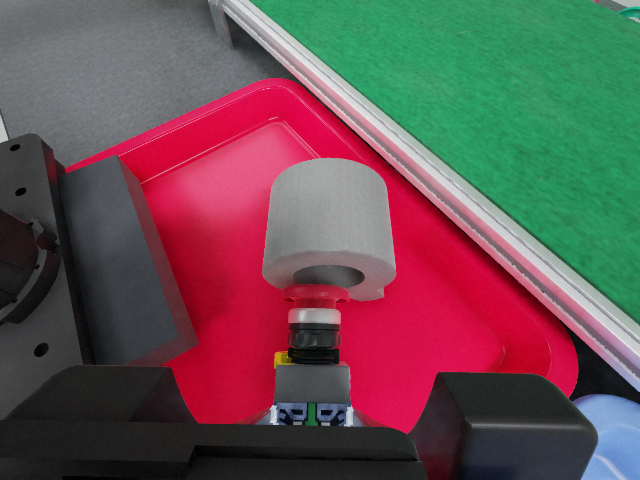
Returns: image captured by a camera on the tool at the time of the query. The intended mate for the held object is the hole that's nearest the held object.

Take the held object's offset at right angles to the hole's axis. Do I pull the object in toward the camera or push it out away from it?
Pull it in toward the camera, 4.6 mm.
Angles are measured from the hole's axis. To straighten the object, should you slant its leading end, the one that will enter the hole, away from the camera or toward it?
away
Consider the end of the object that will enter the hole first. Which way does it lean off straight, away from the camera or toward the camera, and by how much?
Toward the camera, 9°
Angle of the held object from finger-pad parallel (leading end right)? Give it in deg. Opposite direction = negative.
0
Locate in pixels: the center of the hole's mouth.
[328, 278]
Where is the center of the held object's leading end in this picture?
[315, 286]
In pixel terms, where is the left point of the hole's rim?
[292, 278]
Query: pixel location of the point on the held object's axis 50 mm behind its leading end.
[312, 382]
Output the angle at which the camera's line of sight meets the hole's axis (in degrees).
70°
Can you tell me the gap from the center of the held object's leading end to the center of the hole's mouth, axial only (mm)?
3.4 mm
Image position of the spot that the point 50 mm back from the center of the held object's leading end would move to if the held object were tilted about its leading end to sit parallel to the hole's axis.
[313, 383]
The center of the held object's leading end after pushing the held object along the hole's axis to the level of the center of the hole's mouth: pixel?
[315, 281]
